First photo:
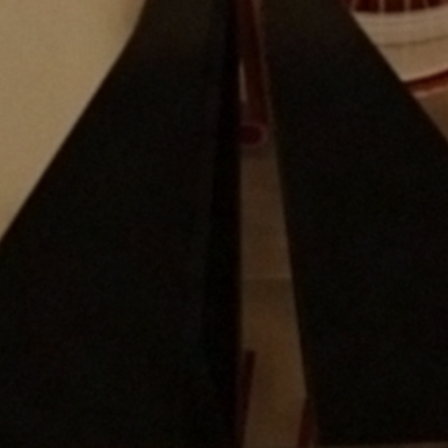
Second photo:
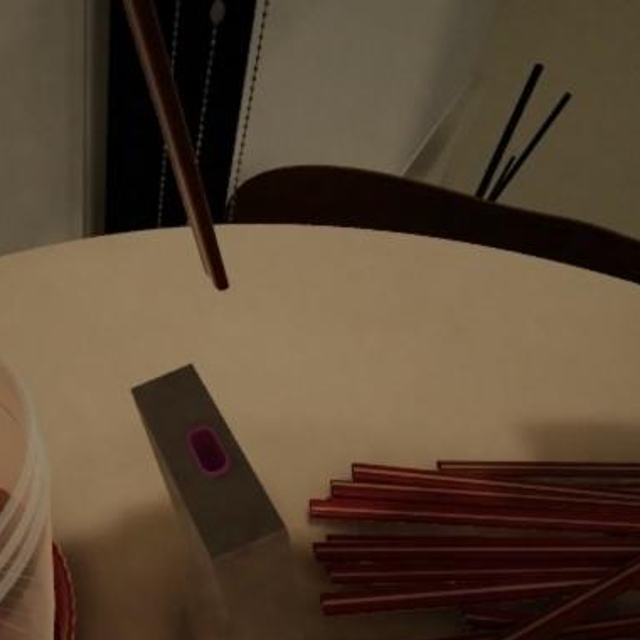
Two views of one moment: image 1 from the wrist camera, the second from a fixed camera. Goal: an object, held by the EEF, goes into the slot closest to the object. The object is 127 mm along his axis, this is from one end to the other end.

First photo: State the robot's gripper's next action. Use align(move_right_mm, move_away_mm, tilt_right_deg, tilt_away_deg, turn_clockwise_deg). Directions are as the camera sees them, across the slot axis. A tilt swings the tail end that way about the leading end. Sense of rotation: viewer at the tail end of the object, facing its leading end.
align(-5.5, 9.4, -2, -4, 0)
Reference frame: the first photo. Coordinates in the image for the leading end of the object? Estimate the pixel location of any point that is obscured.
[270, 117]
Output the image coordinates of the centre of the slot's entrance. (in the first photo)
[238, 135]
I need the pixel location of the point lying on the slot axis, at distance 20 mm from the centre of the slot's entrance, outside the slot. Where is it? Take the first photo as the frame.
[224, 77]
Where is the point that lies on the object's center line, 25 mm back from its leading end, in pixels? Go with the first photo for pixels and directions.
[257, 20]
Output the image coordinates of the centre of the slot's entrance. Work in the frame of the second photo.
[207, 450]
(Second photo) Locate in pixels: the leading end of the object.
[216, 276]
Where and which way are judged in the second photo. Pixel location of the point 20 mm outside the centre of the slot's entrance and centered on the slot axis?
[180, 348]
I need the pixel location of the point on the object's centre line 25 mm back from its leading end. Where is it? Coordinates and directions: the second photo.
[157, 72]
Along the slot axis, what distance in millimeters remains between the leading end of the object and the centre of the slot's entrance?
21.9 mm
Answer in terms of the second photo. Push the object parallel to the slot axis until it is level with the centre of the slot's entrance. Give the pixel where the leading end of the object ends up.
[238, 395]
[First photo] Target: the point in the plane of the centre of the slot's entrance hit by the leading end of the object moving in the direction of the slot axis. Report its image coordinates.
[282, 179]
